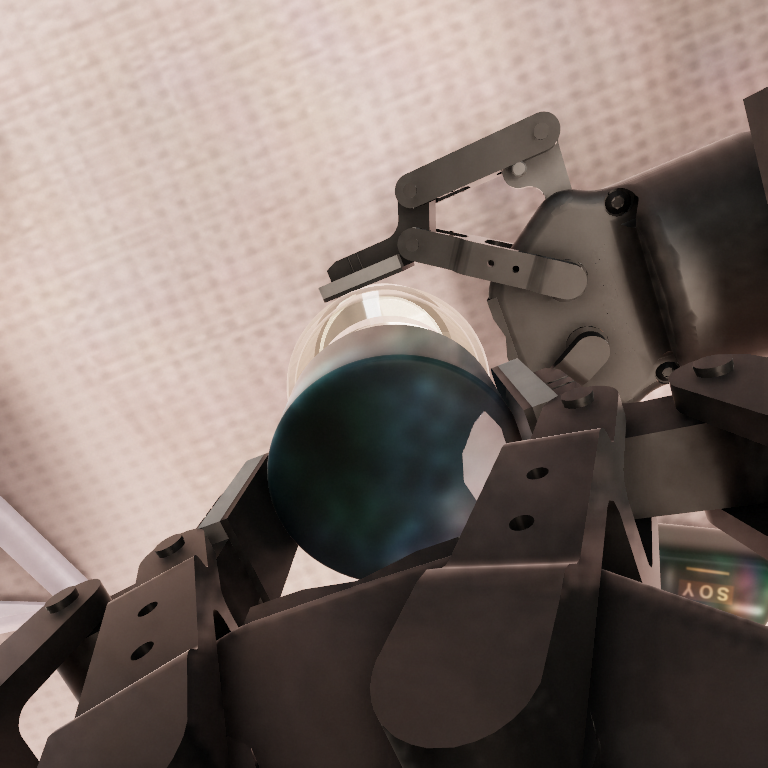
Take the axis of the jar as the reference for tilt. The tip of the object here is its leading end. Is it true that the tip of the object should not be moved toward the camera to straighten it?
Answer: Yes
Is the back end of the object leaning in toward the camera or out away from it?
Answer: away
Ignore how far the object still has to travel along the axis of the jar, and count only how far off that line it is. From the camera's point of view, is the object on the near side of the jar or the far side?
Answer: The far side.
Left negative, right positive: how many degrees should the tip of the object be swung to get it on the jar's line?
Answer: -2°
